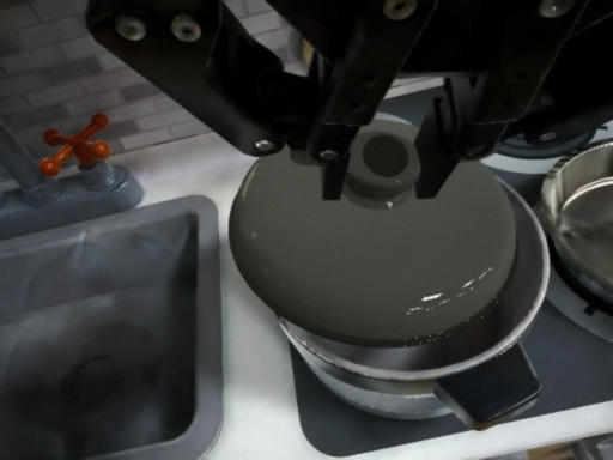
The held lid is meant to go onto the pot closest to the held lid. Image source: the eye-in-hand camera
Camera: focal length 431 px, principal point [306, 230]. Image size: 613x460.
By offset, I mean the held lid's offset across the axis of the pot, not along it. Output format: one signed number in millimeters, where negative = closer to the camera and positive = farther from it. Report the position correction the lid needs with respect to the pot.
-1.9
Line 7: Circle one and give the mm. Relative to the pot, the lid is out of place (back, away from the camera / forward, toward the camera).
Back, away from the camera, 1.9 mm
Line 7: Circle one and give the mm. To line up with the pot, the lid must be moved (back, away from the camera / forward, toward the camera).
Forward, toward the camera, 1.9 mm
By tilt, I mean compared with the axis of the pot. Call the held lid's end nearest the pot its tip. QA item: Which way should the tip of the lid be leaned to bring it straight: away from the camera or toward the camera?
The tip should be leaned 3° away from the camera.
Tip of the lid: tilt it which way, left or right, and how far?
10° to the right
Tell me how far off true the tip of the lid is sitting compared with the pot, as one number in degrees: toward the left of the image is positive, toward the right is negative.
10°
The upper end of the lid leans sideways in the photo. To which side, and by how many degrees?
Right, 10°
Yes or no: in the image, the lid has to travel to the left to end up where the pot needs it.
No
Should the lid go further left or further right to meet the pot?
right
